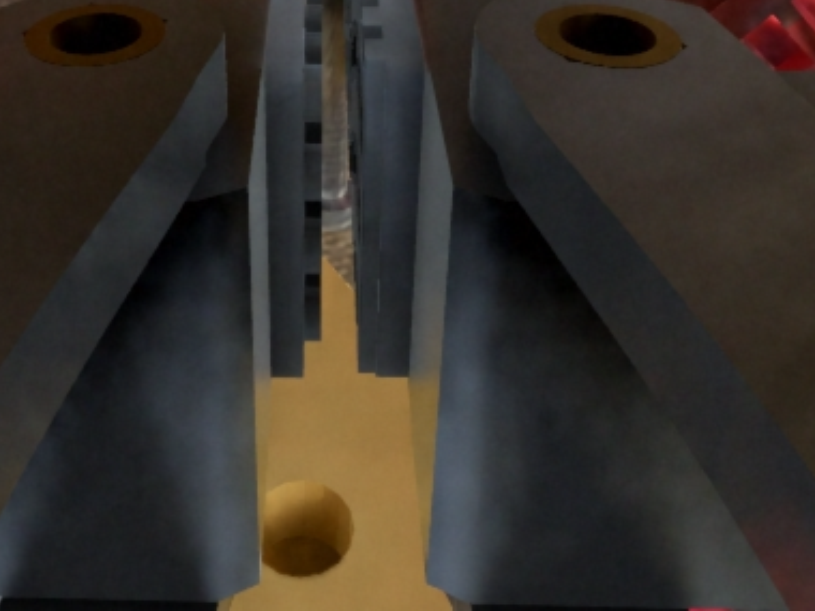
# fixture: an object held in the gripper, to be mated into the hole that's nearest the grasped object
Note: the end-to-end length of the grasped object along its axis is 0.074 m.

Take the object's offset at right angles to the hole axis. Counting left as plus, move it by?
2 mm
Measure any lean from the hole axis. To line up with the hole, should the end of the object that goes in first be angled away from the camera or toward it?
away
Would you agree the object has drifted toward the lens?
No
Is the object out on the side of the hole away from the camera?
Yes
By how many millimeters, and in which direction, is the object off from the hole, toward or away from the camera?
13 mm away from the camera
